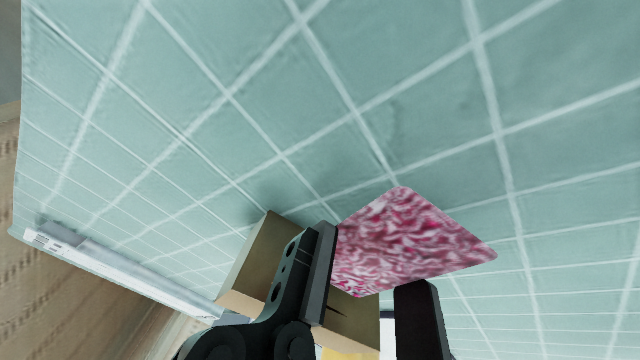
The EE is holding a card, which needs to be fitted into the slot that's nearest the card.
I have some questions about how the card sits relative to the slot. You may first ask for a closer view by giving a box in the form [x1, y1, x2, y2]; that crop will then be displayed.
[200, 40, 520, 360]
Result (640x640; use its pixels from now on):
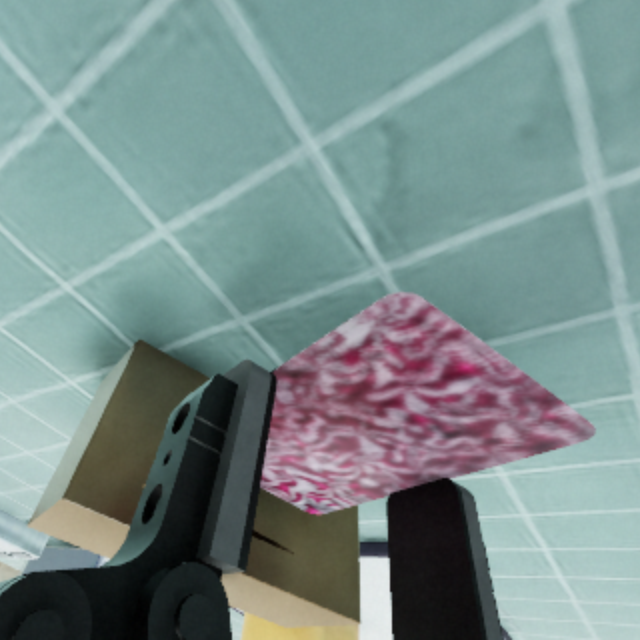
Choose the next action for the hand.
Move the card 8.1 mm down in the image and 2.1 mm toward the camera. Then slide it straight in.
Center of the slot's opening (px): (223, 519)
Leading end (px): (244, 480)
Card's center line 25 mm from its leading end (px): (295, 458)
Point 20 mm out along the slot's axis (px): (259, 506)
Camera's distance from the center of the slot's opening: 15.4 cm
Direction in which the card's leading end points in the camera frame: [-0.56, 0.54, 0.63]
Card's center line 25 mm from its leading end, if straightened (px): (295, 457)
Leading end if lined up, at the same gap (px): (248, 510)
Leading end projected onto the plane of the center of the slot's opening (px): (220, 490)
